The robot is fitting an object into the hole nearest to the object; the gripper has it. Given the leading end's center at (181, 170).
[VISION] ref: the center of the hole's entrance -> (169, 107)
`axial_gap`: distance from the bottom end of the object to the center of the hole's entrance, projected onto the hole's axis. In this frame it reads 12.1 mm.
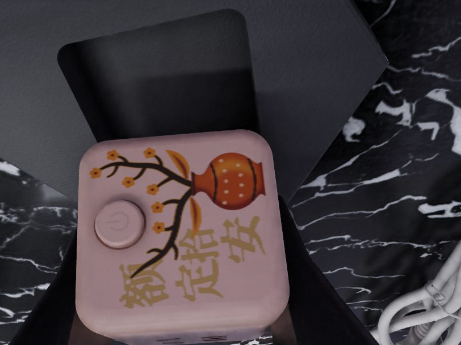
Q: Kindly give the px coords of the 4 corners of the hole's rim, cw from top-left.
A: (50, 47), (244, 4), (263, 154), (116, 180)
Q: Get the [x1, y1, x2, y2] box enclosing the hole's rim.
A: [50, 4, 263, 180]
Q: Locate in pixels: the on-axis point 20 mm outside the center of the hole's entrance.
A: (169, 147)
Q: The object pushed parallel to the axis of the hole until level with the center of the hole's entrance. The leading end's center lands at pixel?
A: (180, 146)
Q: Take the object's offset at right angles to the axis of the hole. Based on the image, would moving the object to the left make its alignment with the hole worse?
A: No
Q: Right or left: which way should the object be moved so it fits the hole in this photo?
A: left
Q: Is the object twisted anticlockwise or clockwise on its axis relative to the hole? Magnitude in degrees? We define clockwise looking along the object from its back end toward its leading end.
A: Clockwise, 7 deg
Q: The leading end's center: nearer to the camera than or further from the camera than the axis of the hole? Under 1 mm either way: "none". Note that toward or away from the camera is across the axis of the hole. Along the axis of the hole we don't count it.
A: Further
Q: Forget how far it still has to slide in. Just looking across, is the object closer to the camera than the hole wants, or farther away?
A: farther away
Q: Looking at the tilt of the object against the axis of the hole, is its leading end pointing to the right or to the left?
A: Left
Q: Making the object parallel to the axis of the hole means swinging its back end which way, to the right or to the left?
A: Left
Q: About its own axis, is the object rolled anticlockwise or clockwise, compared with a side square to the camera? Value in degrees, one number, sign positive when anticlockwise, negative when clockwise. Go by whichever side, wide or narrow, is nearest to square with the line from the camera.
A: +4
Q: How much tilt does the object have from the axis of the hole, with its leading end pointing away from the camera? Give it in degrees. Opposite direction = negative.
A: -20
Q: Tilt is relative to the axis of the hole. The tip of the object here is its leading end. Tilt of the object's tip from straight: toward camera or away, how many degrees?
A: Toward, 20°
